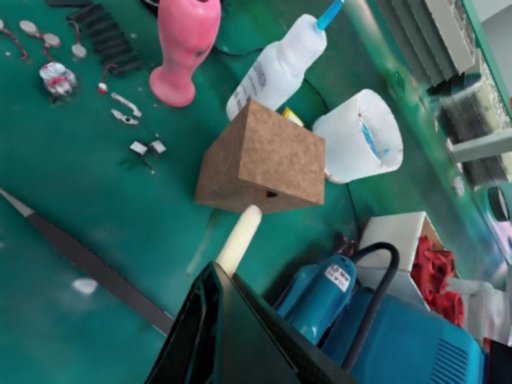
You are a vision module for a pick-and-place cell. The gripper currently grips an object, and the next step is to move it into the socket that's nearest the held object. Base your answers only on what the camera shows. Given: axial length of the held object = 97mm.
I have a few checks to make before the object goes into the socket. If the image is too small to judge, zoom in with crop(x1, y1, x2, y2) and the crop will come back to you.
crop(190, 150, 300, 260)
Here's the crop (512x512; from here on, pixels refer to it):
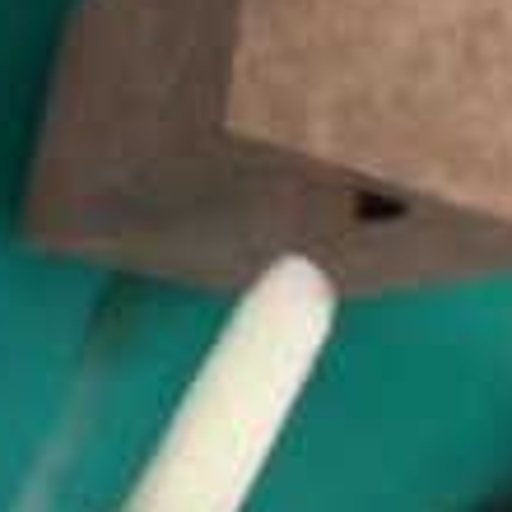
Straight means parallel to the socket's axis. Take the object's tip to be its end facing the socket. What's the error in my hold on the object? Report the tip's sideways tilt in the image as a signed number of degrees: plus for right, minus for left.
21°
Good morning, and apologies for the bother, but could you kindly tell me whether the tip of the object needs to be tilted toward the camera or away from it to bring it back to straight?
Toward
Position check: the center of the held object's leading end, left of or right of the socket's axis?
Left
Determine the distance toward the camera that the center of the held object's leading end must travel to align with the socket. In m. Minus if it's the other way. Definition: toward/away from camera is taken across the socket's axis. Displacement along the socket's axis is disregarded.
0.0033
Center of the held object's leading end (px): (310, 268)
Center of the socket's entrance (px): (340, 201)
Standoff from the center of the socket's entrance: 0.0073 m
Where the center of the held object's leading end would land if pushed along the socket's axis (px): (317, 206)
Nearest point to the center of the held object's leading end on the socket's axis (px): (332, 264)
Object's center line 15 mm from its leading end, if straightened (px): (292, 403)
